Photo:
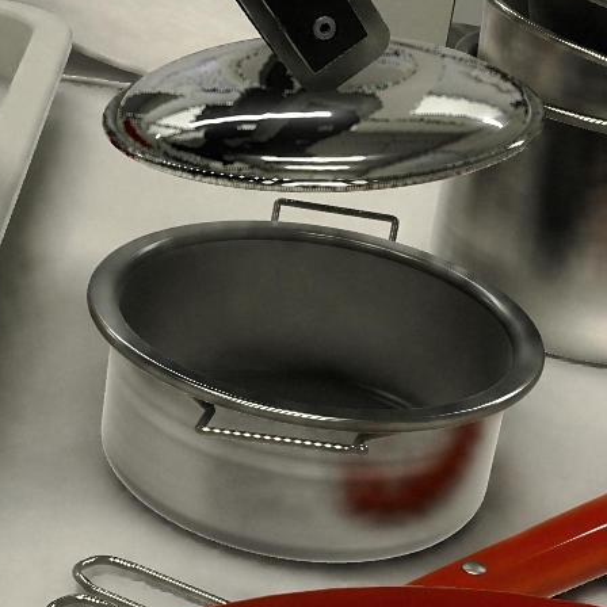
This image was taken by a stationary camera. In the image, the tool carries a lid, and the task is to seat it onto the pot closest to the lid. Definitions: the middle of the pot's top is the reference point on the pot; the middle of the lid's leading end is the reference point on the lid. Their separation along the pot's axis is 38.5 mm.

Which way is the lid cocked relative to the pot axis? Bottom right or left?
right
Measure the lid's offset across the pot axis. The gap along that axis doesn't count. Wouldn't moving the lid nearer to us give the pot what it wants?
Yes
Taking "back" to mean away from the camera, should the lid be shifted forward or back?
forward
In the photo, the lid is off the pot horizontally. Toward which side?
The left side
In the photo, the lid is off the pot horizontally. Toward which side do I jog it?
The right side
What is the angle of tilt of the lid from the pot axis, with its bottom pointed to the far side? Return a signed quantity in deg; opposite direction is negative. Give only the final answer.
1
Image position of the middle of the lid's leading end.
[322, 117]
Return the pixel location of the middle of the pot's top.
[317, 308]
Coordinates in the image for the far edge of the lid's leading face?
[334, 53]
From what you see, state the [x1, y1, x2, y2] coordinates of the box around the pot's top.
[89, 218, 544, 421]
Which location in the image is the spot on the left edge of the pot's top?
[90, 271]
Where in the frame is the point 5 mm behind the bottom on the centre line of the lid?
[322, 95]
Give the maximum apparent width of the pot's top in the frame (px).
461
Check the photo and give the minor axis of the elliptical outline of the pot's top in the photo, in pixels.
191
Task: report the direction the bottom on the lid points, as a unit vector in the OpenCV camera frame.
[0.03, 0.91, 0.41]
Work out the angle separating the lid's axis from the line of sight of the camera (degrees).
71
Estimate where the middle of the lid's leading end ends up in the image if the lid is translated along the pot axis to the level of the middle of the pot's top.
[297, 279]
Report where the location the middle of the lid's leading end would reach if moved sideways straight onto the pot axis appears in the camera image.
[345, 142]
